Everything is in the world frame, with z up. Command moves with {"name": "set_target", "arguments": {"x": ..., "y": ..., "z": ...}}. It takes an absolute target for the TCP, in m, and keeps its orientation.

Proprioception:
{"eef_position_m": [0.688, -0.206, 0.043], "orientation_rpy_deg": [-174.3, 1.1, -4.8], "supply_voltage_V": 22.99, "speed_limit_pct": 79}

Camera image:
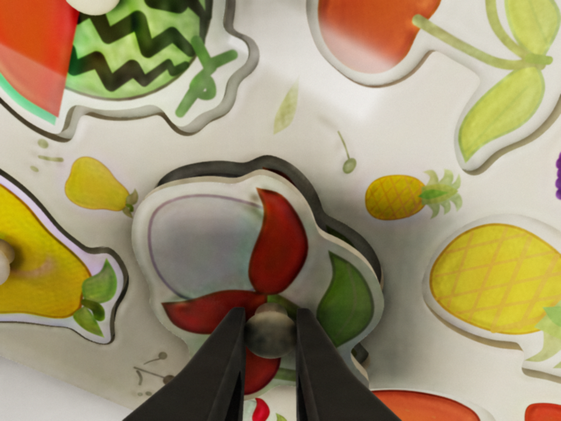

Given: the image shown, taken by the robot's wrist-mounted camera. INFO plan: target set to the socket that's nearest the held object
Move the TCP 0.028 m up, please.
{"name": "set_target", "arguments": {"x": 0.688, "y": -0.206, "z": 0.071}}
